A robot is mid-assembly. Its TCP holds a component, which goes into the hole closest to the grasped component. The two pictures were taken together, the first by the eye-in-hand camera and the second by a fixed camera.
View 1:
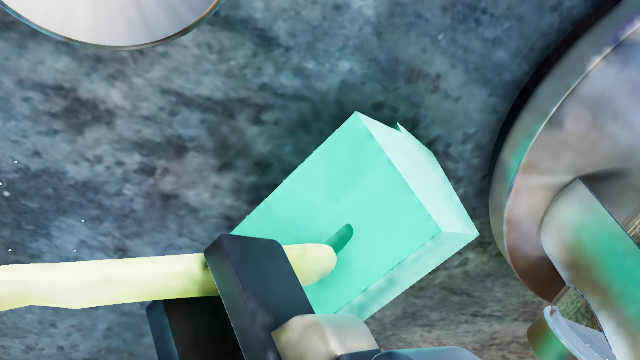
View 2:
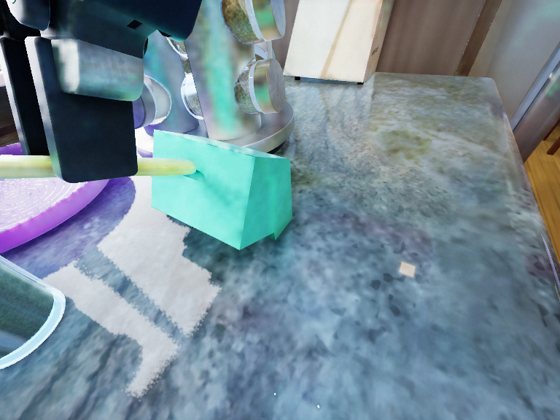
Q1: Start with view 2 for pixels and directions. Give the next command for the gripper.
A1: Swing the component's tail end 3° farther from the camera, pivoting on its leading end. Shift the component 0.44 cm down in the image and 0.40 cm farther from the camera. Then guide it straight in.
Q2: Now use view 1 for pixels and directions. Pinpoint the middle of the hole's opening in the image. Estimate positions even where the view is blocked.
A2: [329, 249]
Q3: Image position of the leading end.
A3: [326, 267]
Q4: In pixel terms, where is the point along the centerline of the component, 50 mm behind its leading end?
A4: [208, 278]
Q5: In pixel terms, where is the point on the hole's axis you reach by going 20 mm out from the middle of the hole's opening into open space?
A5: [293, 249]
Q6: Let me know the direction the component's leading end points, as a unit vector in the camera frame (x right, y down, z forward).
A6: [0.60, 0.08, 0.79]
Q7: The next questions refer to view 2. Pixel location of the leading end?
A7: [190, 164]
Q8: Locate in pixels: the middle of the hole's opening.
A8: [190, 172]
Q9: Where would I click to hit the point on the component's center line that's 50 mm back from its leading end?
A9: [81, 166]
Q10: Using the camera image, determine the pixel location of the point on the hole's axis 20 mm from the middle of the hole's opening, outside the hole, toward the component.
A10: [157, 173]
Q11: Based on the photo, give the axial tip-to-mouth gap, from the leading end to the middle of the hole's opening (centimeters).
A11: 0.29 cm
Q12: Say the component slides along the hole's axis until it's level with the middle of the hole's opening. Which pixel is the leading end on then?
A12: [194, 164]
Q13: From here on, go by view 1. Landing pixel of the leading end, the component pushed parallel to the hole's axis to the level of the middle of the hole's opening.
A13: [331, 267]
